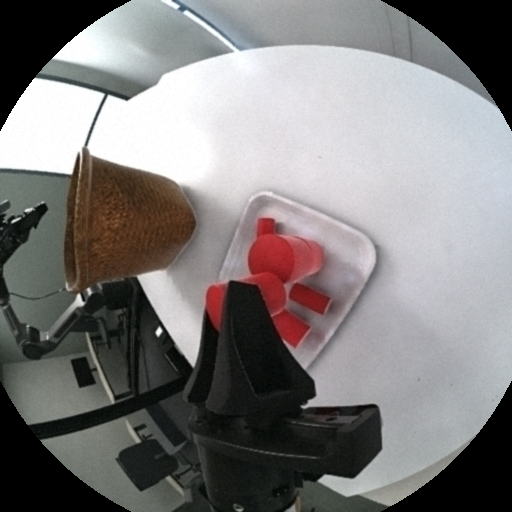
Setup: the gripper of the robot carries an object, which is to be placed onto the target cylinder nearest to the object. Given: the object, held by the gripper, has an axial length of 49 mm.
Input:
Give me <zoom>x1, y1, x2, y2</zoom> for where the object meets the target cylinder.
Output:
<zoom>160, 160, 360, 360</zoom>
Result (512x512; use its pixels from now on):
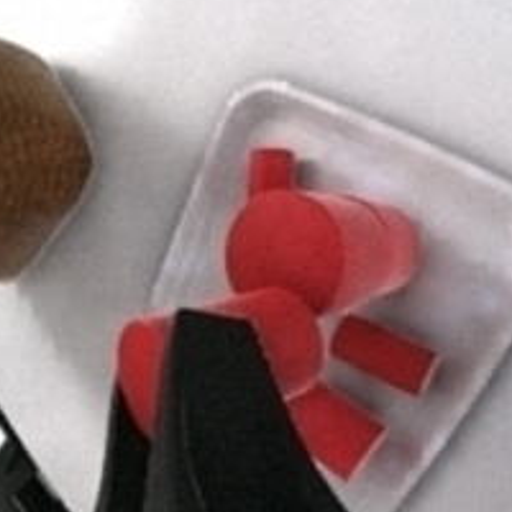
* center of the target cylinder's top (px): (279, 258)
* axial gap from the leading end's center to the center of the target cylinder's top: 5 mm
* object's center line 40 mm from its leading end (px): (177, 377)
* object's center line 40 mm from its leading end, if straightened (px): (201, 368)

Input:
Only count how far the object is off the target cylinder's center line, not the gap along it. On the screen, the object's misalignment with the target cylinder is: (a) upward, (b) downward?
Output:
(b) downward

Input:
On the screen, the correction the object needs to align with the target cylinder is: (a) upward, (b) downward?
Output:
(a) upward

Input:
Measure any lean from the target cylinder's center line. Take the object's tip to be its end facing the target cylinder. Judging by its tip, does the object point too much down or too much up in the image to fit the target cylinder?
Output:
up

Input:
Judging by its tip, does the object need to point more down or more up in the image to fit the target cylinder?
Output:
down
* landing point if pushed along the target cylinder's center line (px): (290, 338)

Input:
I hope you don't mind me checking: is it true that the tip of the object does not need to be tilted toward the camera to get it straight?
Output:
Yes

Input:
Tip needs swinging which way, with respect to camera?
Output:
Away from the camera.
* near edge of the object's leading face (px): (323, 337)
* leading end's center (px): (281, 341)
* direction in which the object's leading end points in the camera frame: [0.74, -0.12, 0.67]
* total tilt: 15°
